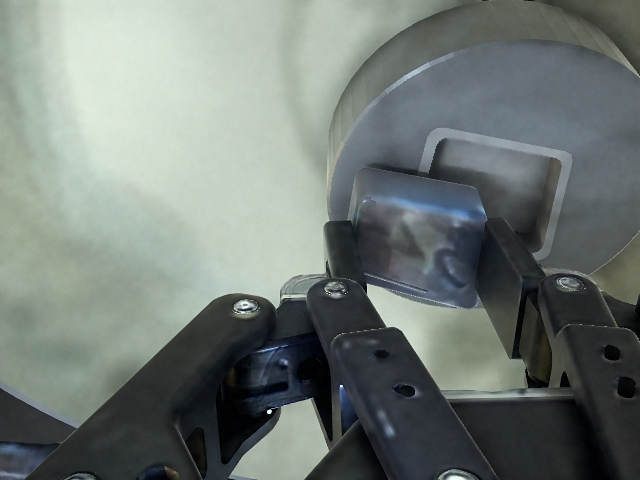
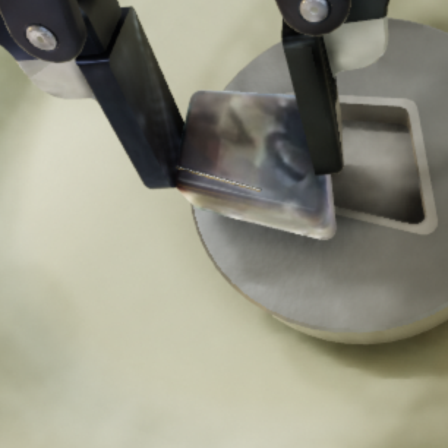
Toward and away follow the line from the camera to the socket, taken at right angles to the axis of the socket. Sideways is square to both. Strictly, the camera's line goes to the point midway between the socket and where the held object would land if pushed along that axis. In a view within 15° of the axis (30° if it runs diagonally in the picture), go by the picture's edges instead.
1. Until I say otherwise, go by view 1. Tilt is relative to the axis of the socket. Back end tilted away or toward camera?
toward

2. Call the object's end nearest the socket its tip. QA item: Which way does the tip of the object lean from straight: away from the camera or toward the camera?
The tip leans 2.8° away from the camera.

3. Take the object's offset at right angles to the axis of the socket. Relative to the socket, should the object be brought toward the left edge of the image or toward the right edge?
It should be brought toward the right edge.

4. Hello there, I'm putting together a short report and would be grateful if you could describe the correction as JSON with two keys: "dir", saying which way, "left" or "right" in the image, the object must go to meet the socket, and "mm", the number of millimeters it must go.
{"dir": "right", "mm": 23.3}

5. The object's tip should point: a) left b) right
b

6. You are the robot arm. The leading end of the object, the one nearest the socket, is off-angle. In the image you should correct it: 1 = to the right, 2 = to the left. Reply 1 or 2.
1

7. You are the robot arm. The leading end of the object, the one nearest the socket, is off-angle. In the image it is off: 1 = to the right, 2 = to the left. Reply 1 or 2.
2
